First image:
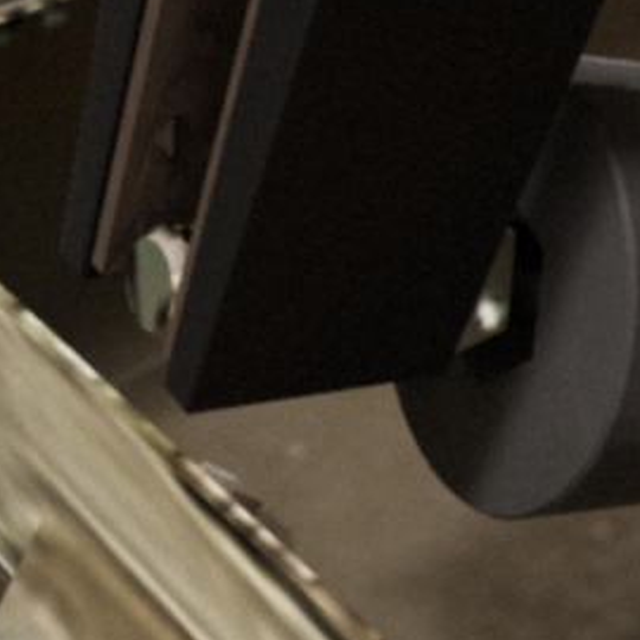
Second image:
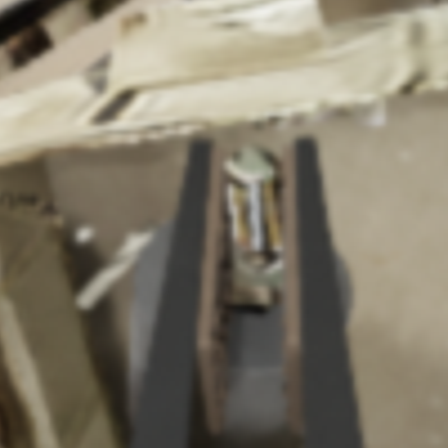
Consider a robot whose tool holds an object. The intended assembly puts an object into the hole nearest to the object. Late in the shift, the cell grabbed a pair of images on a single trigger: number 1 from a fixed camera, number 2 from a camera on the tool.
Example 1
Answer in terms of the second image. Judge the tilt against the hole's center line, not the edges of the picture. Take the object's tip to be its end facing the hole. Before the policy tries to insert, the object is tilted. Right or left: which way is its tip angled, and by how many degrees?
Right, 9 degrees
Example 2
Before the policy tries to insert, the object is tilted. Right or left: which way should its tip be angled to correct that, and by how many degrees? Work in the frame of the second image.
Left, 9 degrees
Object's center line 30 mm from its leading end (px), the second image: (253,172)
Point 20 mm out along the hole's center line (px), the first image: (298,285)
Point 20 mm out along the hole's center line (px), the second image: (255,209)
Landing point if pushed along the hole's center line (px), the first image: (475,265)
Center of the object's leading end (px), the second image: (260,275)
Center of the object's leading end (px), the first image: (463,265)
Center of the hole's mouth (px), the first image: (489,285)
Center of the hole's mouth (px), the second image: (244,278)
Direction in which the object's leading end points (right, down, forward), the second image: [0.05, 0.77, 0.64]
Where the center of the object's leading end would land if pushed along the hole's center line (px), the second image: (260,280)
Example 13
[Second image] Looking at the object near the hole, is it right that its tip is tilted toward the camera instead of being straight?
No
